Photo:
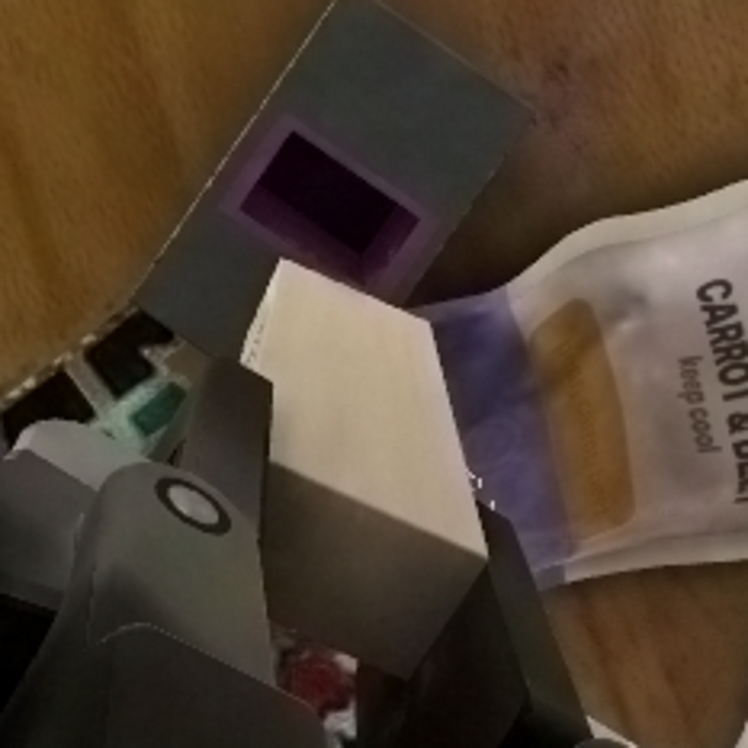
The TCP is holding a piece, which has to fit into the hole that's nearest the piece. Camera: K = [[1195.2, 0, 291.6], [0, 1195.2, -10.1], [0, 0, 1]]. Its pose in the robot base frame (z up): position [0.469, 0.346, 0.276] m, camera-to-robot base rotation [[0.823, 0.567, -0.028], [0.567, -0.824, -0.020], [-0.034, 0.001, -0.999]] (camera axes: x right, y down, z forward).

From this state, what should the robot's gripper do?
Twist the piece 11° clockwise, as seen from its back end. Move the piece 10.2 mm toward the top of the picture. Then push it straight in.
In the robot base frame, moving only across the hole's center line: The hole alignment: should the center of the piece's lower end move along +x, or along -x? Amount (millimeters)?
7.0 mm -x
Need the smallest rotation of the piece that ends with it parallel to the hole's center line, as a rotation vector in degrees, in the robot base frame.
[-1, 0, 0]
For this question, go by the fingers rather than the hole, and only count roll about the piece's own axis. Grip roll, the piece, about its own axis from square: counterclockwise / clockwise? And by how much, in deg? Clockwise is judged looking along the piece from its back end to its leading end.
8° counterclockwise
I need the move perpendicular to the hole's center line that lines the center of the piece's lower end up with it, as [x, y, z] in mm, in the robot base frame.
[-7.0, 7.5, 0.0]
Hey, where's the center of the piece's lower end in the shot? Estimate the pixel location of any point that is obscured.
[338, 330]
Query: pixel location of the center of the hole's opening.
[329, 213]
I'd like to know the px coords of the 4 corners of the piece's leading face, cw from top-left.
[281, 256], [430, 322], [395, 404], [245, 337]
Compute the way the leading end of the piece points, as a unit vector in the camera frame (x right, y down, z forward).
[0.04, -0.01, 1.00]
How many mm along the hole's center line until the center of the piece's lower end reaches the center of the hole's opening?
Hard to tell when looking along the axis: roughly 21 to 45 mm. A look from the side would settle it.
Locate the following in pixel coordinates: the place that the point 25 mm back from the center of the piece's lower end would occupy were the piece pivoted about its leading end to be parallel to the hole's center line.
[338, 384]
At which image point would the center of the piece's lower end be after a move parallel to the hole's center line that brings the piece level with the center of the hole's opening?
[337, 268]
